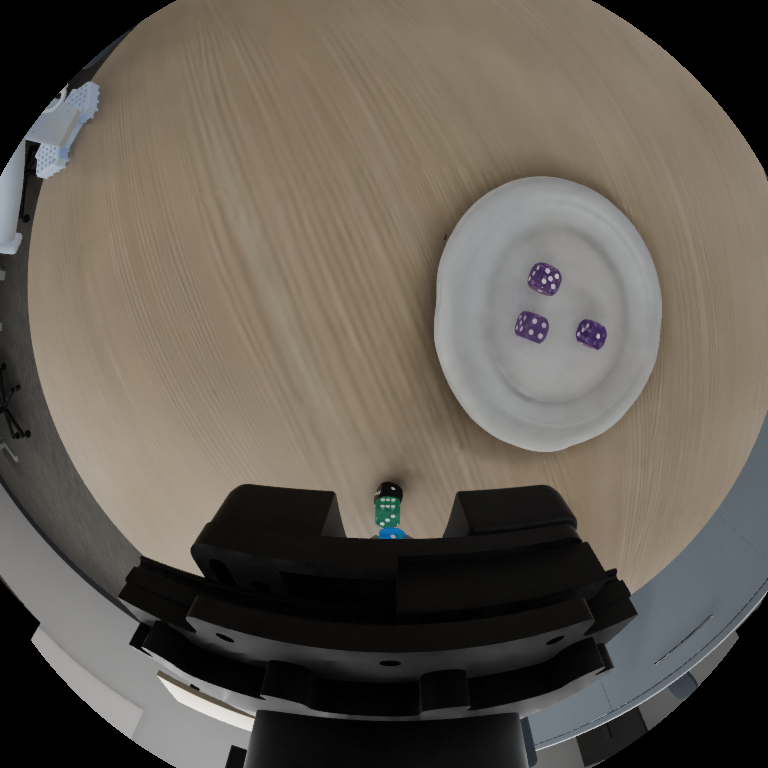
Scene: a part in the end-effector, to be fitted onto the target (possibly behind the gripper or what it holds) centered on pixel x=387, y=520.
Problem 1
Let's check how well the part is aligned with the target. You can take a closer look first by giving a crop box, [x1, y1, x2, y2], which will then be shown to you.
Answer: [350, 480, 450, 580]
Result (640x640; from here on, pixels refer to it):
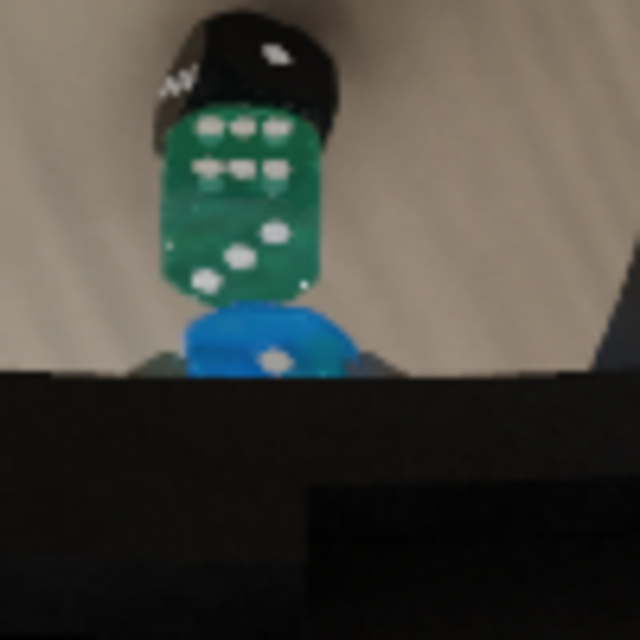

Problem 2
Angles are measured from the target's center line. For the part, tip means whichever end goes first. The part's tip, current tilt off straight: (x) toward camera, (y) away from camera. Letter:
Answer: x

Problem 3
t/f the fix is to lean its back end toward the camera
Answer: true

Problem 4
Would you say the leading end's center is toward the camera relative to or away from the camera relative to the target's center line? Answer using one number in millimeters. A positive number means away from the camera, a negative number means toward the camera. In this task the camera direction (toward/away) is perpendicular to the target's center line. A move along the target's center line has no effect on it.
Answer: 2.6

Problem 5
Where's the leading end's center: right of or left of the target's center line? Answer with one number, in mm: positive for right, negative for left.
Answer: 1.9
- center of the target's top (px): x=240, y=257
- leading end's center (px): x=261, y=349
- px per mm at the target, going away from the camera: 8.4
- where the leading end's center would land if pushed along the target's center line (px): x=262, y=279
